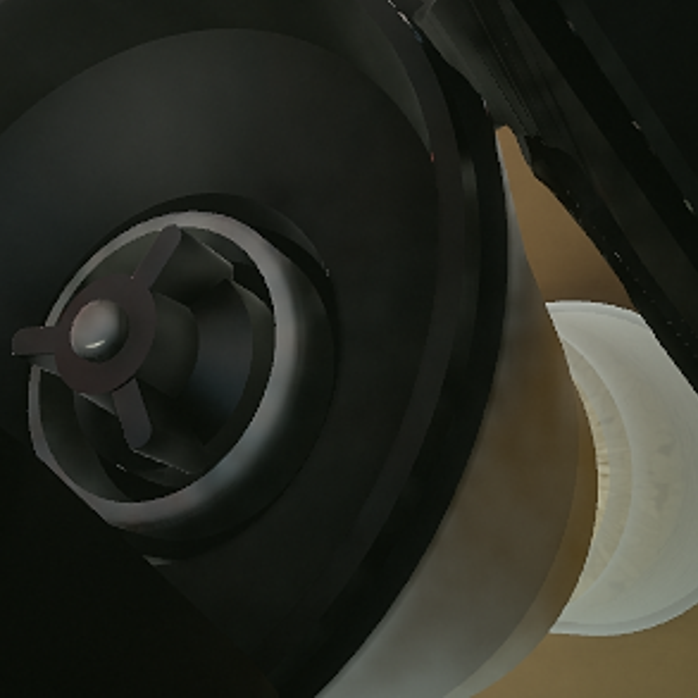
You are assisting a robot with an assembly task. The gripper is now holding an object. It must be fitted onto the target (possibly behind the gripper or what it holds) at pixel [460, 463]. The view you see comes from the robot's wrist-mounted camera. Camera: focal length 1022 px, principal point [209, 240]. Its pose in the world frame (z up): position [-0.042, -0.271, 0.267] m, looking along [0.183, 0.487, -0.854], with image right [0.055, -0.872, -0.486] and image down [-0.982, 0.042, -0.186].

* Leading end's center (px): [372, 477]
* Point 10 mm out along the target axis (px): [436, 463]
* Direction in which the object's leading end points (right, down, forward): [0.53, 0.39, 0.75]
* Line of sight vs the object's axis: 27°
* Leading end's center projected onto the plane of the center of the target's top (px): [433, 475]

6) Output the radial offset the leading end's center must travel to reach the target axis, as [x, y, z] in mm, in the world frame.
[1.7, -3.4, 0.0]

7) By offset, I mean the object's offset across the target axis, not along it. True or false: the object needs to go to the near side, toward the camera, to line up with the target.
True

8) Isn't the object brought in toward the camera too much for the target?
No

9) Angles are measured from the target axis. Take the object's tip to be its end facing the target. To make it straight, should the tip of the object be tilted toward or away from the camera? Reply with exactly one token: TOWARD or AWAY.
AWAY

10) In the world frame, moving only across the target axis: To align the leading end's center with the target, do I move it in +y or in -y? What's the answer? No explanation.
-y

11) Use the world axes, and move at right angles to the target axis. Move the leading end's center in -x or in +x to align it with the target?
+x

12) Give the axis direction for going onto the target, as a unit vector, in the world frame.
[0.00, 0.00, -1.00]

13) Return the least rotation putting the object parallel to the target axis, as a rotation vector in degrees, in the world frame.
[4, -13, 0]

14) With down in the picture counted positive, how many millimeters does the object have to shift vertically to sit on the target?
-1 mm

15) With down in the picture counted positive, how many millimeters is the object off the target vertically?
1 mm
